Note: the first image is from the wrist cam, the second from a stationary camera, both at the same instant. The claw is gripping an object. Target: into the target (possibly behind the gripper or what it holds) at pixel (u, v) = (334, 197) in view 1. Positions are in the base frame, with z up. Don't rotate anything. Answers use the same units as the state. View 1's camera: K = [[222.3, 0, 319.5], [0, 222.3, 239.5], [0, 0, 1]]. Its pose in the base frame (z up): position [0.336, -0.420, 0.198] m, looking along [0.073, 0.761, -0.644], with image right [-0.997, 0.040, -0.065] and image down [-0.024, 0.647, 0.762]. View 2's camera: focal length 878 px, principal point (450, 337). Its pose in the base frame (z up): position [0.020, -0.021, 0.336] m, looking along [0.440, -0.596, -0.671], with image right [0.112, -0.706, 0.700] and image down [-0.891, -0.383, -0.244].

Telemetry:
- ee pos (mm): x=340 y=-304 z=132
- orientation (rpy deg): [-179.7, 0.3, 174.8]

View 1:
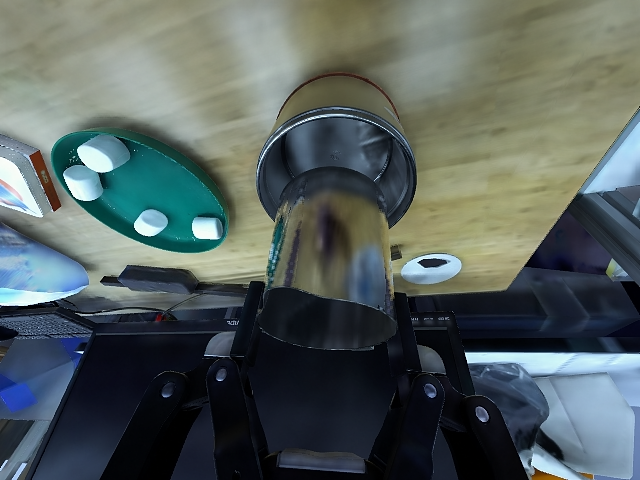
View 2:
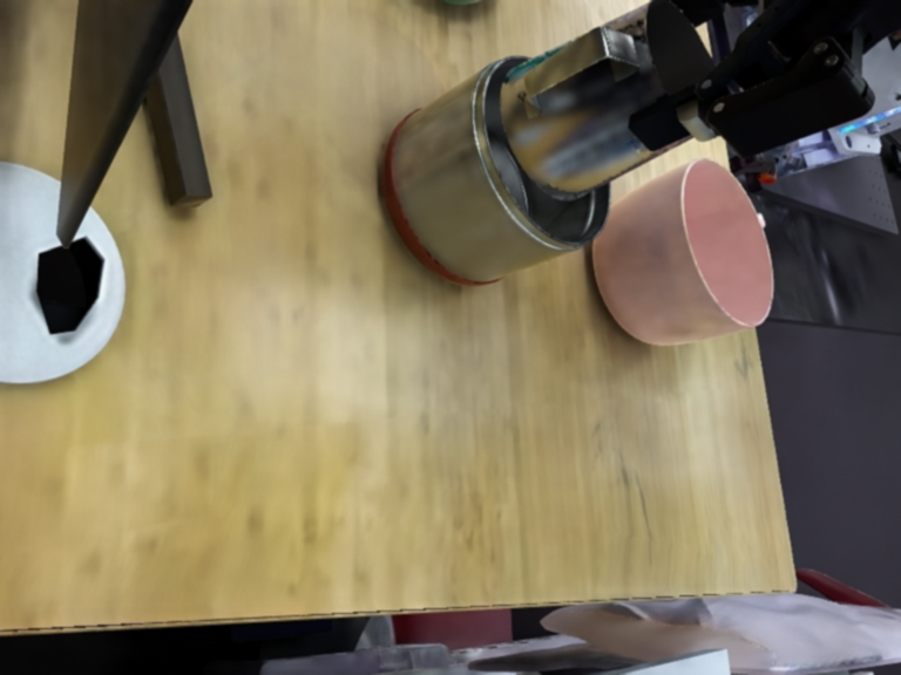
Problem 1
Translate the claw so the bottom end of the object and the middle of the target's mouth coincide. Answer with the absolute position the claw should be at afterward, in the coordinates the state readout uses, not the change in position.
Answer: x=338 y=-315 z=126
